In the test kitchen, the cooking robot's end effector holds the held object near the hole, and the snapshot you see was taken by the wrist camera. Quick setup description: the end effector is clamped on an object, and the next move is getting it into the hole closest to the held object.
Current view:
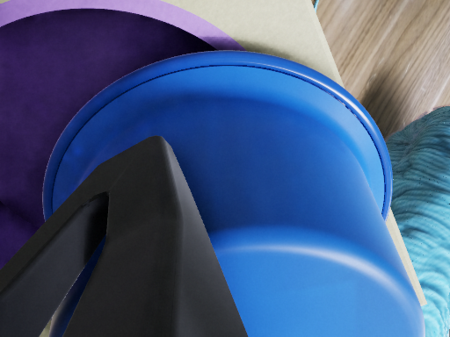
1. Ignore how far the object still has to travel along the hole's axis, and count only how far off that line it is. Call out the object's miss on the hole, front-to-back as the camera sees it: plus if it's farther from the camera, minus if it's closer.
+4.6 mm

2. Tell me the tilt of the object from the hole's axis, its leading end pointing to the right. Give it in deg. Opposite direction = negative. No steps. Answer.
0

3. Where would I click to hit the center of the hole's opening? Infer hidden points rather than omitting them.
(108, 184)

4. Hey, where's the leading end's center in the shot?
(220, 210)

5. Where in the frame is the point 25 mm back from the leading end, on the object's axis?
(229, 287)

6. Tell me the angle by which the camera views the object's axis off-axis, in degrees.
39°

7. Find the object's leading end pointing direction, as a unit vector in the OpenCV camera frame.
[-0.08, -0.56, 0.82]

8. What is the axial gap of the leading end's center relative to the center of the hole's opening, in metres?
0.0033 m

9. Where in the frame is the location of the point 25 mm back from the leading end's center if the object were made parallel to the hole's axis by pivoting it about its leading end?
(229, 286)

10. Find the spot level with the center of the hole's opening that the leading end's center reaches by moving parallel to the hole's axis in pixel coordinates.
(219, 201)
